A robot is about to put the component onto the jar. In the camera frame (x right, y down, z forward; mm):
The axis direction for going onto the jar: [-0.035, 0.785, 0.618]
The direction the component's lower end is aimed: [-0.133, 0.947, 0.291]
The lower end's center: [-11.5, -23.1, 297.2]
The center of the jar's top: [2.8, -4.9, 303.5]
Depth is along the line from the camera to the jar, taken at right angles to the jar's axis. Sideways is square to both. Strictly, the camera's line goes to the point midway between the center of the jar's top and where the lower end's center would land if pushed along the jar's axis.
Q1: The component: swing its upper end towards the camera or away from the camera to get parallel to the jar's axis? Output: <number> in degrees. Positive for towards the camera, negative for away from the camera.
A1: 21
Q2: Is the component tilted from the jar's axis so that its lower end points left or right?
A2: left
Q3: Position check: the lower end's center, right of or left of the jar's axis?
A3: left
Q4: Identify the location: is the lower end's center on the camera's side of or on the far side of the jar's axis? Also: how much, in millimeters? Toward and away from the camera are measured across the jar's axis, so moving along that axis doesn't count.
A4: 6 mm to the far side
